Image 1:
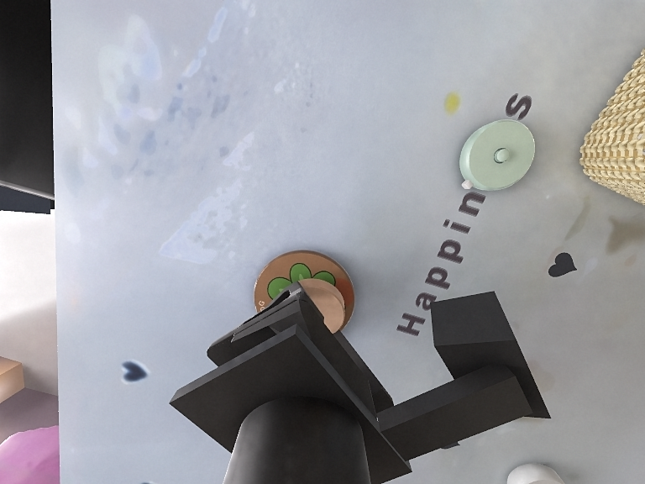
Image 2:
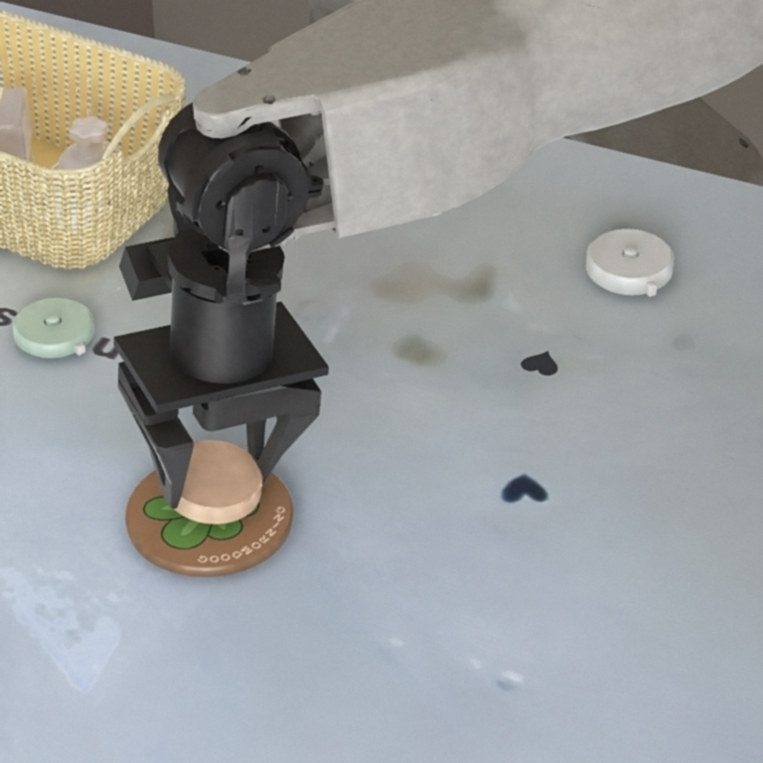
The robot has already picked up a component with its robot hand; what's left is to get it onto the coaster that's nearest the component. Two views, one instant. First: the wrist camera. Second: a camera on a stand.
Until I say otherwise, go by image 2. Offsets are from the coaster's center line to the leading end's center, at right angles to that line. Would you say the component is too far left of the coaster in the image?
No

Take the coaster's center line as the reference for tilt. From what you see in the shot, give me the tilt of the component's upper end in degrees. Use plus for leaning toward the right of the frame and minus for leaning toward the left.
6.3°

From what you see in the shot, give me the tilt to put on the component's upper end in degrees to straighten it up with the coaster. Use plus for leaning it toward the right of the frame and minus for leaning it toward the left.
-6.3°

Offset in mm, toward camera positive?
-10 mm

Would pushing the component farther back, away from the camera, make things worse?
Yes

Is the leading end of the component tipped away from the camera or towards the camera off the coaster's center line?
away
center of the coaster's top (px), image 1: (303,301)
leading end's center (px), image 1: (313,304)
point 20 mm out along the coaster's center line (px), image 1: (300,312)
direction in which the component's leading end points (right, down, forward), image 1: [0.07, -0.35, 0.93]
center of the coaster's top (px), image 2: (209,509)
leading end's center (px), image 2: (212,490)
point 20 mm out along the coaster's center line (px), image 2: (207,483)
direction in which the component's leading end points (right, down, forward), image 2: [-0.12, 0.73, 0.67]
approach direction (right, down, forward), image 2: [0.00, 0.76, 0.65]
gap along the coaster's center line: 6 mm
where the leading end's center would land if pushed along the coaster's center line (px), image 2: (212,497)
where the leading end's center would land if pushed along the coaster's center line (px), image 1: (314,301)

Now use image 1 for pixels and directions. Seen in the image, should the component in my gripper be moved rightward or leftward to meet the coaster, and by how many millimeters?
Leftward, 10 mm

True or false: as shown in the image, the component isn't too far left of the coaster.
True
